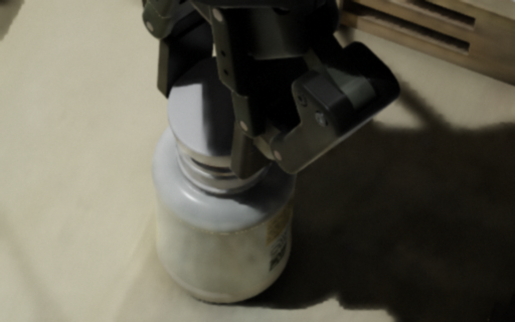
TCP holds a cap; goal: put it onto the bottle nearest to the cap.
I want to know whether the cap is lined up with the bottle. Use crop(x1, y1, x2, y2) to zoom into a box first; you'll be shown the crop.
crop(100, 0, 290, 190)
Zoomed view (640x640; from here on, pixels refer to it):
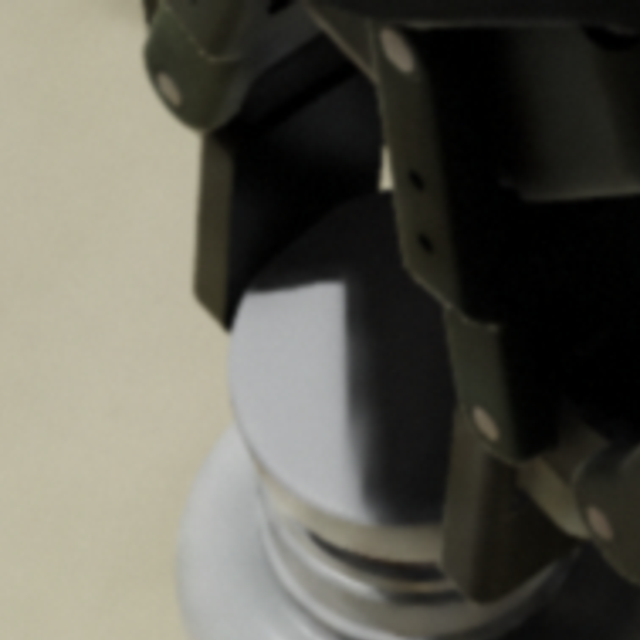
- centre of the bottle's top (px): [420, 443]
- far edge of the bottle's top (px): [421, 308]
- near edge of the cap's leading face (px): [425, 562]
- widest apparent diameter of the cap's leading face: 366 px
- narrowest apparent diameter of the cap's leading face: 335 px
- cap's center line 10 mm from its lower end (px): [409, 357]
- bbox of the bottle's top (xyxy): [265, 309, 575, 579]
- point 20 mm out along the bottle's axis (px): [421, 354]
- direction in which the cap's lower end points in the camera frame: [0.13, 0.34, 0.93]
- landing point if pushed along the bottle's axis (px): [422, 441]
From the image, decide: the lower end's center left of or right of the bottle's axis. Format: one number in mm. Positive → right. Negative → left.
0.2
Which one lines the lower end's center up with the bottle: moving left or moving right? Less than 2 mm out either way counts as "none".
none
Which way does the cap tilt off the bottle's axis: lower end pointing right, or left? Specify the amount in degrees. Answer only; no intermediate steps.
right, 9 degrees
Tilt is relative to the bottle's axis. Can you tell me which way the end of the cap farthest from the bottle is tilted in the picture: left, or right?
Left
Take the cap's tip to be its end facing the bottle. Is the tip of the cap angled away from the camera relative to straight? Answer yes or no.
yes
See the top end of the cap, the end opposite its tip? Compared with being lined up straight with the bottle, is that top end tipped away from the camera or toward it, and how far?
Toward the camera, 8 degrees.
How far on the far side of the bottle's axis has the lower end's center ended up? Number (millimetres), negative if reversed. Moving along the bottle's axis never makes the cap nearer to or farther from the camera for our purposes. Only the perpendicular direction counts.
0.2
